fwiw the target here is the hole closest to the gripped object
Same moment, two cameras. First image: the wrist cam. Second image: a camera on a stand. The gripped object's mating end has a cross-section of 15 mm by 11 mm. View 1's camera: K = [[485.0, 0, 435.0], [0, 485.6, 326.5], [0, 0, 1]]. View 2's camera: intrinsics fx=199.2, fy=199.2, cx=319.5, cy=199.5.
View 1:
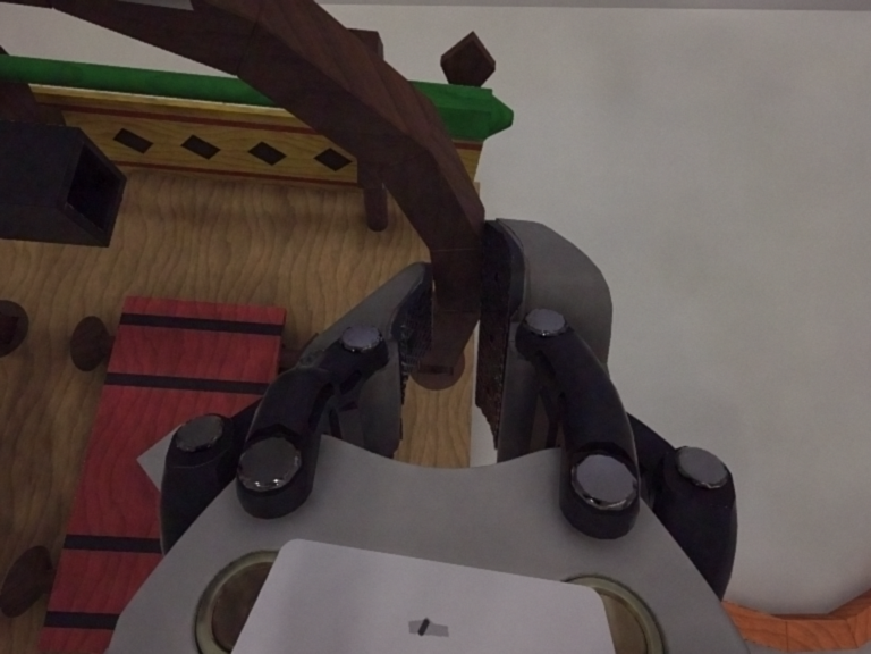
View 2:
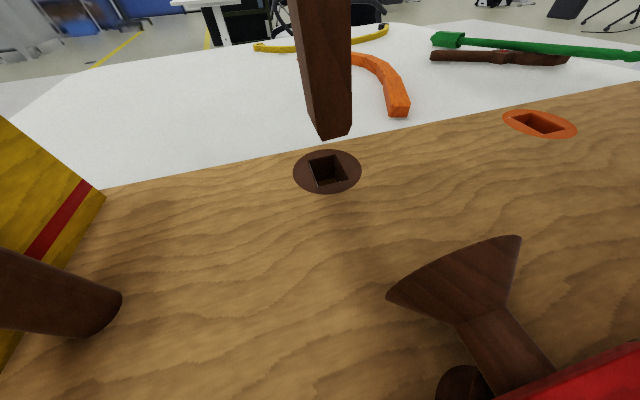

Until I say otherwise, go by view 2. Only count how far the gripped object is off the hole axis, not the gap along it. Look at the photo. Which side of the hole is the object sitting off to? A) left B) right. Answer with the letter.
B
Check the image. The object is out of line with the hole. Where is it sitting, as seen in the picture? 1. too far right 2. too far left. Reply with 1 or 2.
1
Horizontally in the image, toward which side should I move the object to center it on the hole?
The left.
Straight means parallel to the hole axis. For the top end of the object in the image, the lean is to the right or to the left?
left
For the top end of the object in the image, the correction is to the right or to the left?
right
